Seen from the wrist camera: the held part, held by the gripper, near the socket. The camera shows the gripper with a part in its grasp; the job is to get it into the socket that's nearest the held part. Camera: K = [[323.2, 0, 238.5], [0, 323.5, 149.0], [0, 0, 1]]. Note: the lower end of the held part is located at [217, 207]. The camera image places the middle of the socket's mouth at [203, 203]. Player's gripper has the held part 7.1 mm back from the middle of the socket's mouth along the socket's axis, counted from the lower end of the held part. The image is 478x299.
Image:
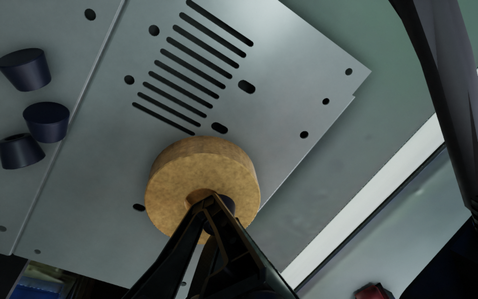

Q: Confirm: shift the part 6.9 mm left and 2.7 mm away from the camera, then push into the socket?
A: Yes. It's already straight, so go ahead.
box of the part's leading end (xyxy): [198, 193, 235, 221]
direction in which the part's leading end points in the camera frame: [-0.08, -0.52, 0.85]
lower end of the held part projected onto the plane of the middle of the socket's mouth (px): [216, 198]
